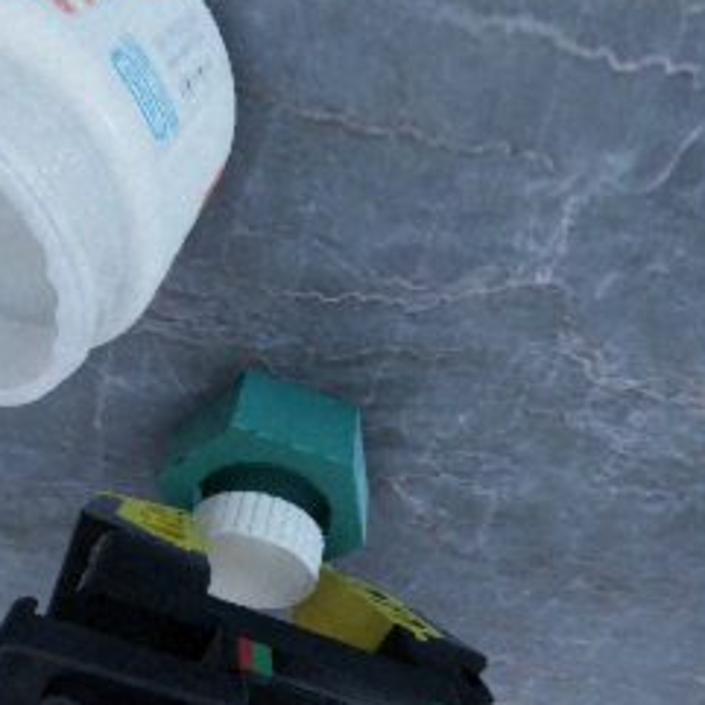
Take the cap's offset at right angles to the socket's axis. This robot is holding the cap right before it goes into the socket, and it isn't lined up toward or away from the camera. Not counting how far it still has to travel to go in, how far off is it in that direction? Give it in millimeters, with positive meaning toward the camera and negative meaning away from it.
-6.9 mm
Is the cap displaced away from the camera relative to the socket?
Yes
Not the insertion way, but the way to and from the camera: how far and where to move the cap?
6.9 mm closer to the camera
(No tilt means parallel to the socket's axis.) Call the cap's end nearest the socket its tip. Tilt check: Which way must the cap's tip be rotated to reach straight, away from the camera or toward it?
The tip must be rotated 5.4° away from the camera.
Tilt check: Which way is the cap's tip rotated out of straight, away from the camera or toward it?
The tip is rotated 5.4° toward the camera.
